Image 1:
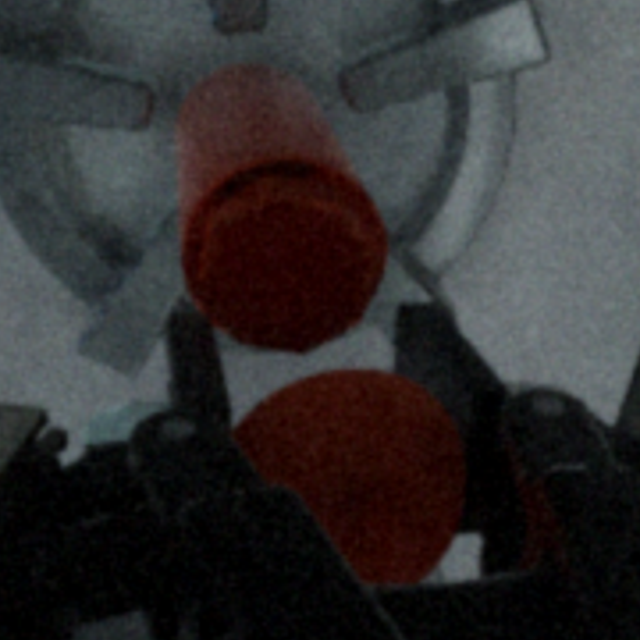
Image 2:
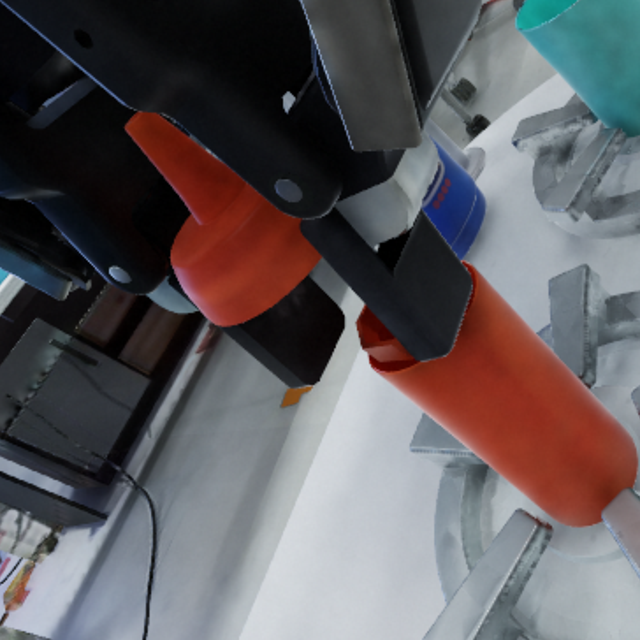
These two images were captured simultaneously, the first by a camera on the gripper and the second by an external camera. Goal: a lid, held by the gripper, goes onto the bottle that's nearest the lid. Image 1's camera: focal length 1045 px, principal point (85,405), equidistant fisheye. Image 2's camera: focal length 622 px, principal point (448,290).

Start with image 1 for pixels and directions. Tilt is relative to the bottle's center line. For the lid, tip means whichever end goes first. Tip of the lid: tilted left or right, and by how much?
Left by 5.6°
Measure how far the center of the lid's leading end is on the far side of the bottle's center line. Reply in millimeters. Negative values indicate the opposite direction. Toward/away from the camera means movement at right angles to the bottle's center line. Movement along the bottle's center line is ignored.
15.3
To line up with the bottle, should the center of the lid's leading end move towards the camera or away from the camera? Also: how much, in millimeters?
15.3 mm towards
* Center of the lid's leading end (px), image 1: (338,476)
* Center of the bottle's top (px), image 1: (289,276)
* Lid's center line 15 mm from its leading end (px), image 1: (360,546)
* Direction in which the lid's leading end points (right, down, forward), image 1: [0.00, -0.55, 0.84]
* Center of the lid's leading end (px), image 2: (278,250)
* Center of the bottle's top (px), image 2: (399,296)
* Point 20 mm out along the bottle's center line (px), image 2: (335,245)
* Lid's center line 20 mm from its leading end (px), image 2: (191,176)
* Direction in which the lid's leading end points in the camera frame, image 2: [0.58, 0.58, 0.57]
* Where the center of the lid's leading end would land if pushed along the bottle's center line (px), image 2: (400,342)
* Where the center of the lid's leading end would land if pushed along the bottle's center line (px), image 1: (319,355)
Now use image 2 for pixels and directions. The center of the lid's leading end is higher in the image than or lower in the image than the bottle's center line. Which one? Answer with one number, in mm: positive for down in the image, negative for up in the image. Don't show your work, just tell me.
7.8
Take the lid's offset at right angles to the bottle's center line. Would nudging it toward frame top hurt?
No
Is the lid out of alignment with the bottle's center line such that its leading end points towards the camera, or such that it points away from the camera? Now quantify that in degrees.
4.6° away
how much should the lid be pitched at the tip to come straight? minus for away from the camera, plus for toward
+4.6°
